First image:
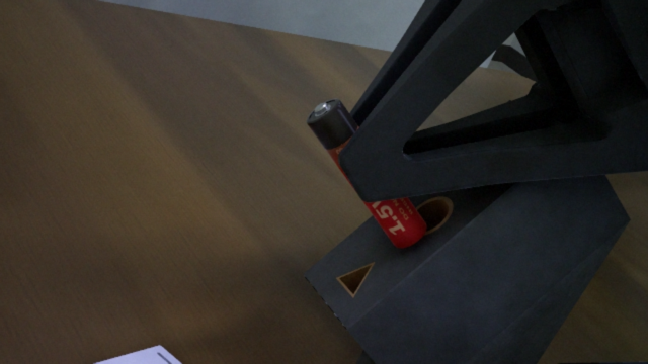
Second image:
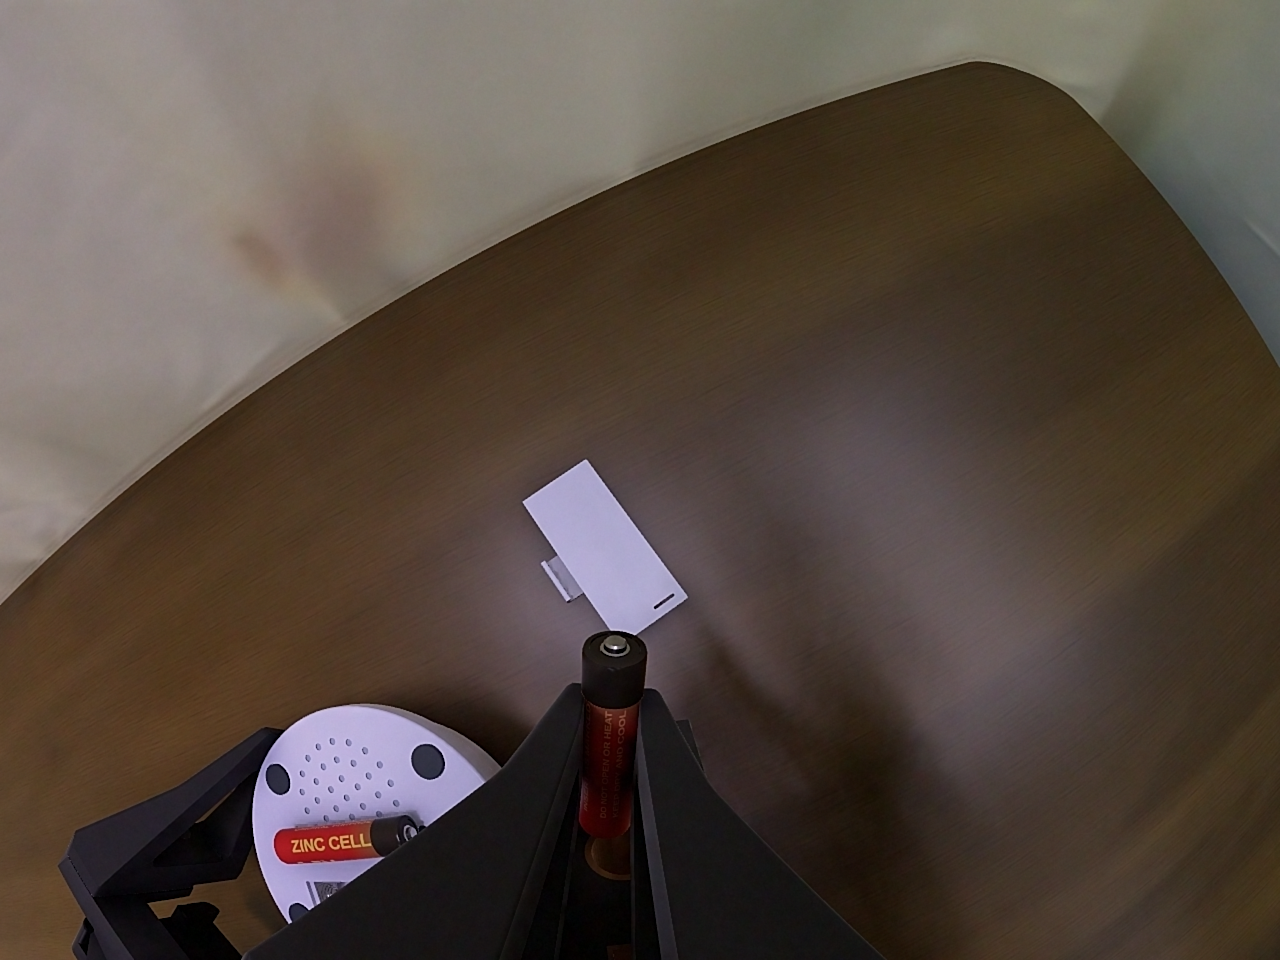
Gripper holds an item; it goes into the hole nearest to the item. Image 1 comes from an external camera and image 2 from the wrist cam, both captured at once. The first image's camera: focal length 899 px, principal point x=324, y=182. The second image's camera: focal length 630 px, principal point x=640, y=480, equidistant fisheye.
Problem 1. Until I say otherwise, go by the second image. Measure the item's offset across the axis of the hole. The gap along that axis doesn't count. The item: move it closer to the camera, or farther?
Closer
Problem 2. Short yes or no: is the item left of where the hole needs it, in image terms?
Yes
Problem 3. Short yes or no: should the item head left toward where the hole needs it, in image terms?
No
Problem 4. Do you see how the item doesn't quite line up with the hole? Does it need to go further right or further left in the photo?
It needs to go further right.
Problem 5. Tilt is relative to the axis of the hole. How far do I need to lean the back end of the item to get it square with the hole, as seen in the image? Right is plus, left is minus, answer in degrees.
-5.7°
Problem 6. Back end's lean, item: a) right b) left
a
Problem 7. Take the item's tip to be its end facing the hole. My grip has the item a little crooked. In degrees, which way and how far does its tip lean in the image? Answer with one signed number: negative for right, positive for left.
5.7°
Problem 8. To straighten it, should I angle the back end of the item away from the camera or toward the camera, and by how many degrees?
Away from the camera, 1.7 degrees
